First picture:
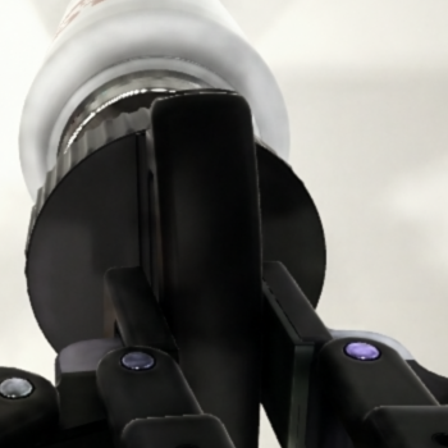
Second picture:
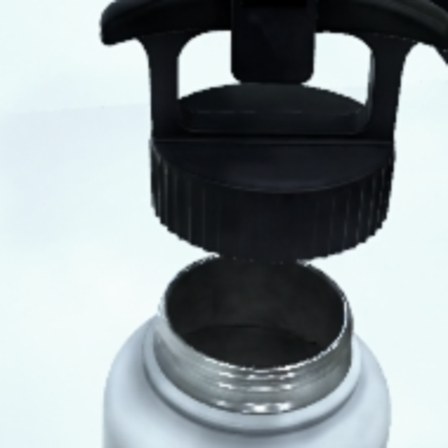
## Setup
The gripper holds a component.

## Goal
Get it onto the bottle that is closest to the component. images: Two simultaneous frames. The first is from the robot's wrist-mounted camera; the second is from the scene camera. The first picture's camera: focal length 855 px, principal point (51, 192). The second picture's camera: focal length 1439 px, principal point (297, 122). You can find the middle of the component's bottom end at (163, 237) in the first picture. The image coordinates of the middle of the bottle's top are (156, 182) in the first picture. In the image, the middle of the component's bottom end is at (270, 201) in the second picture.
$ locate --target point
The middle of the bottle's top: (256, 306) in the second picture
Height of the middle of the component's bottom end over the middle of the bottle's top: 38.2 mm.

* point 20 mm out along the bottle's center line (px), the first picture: (158, 207)
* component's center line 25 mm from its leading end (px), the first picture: (178, 277)
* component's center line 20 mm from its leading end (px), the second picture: (272, 139)
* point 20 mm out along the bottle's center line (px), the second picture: (261, 253)
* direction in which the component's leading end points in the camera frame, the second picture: [-0.05, 0.90, 0.44]
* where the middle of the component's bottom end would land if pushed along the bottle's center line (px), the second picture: (260, 305)
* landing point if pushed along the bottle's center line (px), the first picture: (158, 186)
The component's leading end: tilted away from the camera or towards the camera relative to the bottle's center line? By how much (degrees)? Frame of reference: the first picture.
1 deg away
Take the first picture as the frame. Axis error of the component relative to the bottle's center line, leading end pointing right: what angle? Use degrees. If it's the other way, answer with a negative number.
-6
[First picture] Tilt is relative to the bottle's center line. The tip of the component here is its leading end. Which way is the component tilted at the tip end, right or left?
Left
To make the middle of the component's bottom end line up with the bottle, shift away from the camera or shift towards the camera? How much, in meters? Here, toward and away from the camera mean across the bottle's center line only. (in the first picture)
0.0013 m towards
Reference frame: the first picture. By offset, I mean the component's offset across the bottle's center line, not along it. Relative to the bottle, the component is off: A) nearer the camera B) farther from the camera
B
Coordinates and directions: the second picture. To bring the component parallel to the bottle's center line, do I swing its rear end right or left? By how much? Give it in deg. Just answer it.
2 deg right
